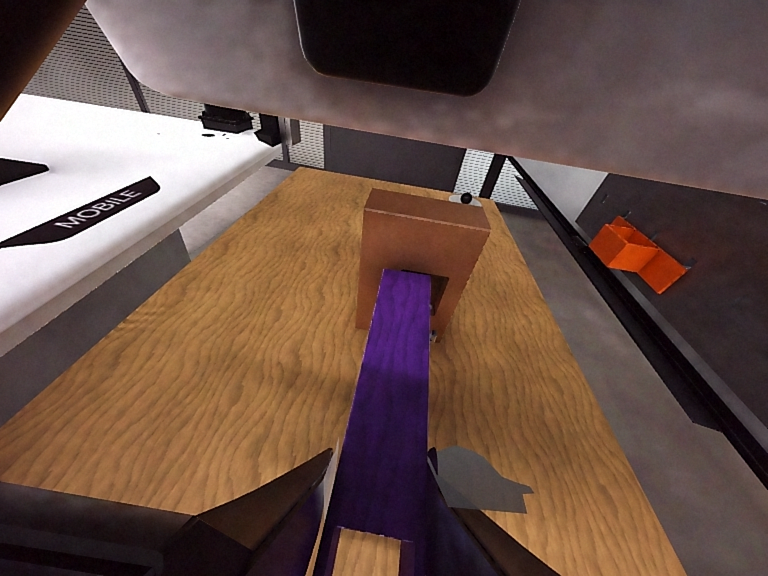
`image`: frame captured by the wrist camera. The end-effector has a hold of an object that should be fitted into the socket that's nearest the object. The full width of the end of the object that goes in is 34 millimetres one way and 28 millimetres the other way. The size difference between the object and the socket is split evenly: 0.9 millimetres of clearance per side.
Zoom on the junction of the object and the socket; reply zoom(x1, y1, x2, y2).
zoom(170, 140, 570, 540)
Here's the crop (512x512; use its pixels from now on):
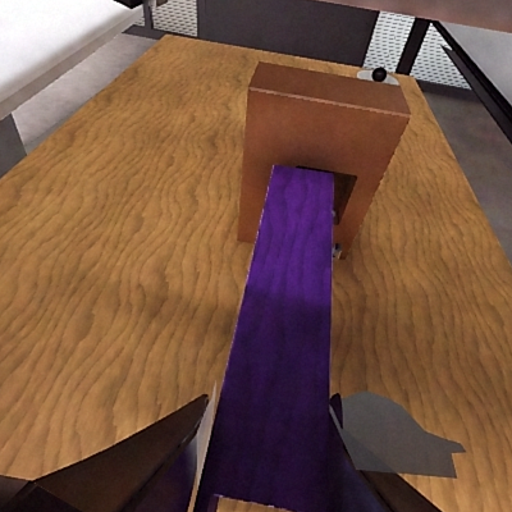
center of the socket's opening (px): (319, 197)
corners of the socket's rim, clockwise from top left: (296, 165), (358, 175), (338, 225), (285, 215)
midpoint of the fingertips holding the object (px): (267, 423)
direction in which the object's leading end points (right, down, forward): [0.14, -0.68, 0.72]
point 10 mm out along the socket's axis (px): (318, 211)
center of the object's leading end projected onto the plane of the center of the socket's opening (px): (299, 188)
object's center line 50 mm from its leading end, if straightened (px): (290, 282)

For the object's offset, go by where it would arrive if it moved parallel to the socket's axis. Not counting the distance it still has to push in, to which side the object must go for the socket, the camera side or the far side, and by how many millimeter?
To the far side, 5.4 mm.

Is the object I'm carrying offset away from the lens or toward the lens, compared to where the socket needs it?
It's offset toward the lens.

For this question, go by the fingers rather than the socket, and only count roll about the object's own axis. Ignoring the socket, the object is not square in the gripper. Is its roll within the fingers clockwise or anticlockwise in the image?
Anticlockwise

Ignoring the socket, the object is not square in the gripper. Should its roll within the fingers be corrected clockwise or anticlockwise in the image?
Clockwise

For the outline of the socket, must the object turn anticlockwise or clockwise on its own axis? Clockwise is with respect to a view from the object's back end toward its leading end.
clockwise

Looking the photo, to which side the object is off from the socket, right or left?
Left

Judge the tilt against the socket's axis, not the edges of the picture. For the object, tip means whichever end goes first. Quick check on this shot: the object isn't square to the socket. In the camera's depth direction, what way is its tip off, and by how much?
Toward the camera, 2°

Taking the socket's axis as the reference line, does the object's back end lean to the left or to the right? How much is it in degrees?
left, 1°
